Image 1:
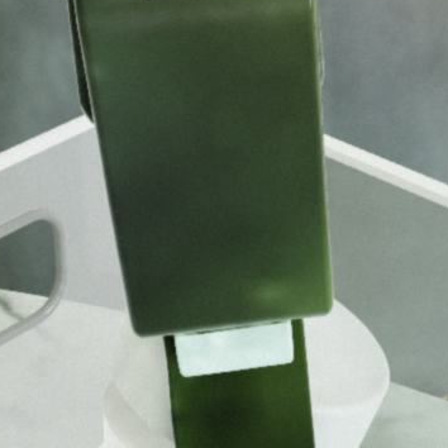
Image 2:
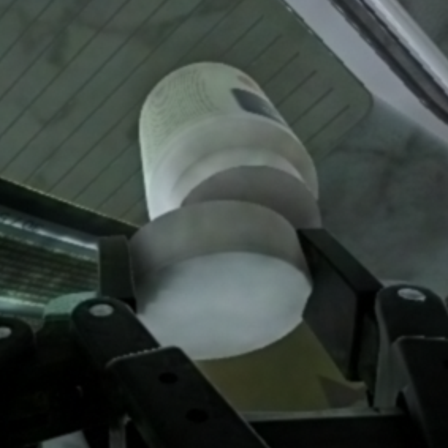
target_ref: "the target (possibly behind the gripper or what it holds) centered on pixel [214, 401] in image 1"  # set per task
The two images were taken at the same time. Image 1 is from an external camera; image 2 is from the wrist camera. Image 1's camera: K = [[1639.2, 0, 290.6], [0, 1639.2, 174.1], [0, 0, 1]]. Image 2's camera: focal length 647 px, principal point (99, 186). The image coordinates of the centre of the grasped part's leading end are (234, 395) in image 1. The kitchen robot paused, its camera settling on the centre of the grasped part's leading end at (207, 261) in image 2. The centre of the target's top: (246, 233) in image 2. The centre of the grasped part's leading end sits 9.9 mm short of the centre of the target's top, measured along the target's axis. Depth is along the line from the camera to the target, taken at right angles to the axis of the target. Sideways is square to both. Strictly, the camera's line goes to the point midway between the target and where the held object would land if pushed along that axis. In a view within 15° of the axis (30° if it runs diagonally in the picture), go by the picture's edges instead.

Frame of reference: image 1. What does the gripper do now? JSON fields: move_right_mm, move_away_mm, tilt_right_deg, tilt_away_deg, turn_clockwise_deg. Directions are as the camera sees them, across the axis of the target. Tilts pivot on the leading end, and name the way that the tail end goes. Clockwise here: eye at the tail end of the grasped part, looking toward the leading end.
{"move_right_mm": -3.6, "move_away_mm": 11.4, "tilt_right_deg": -20, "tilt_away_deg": -4, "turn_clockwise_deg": 0}
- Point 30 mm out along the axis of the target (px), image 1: (217, 264)
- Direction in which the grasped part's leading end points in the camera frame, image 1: [-0.38, 0.84, 0.38]
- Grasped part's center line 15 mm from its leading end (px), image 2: (217, 309)
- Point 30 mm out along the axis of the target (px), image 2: (270, 295)
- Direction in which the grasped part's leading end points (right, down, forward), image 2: [-0.04, -0.70, 0.71]
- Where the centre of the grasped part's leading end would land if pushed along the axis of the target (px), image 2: (203, 242)
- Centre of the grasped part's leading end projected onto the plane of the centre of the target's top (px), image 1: (232, 440)
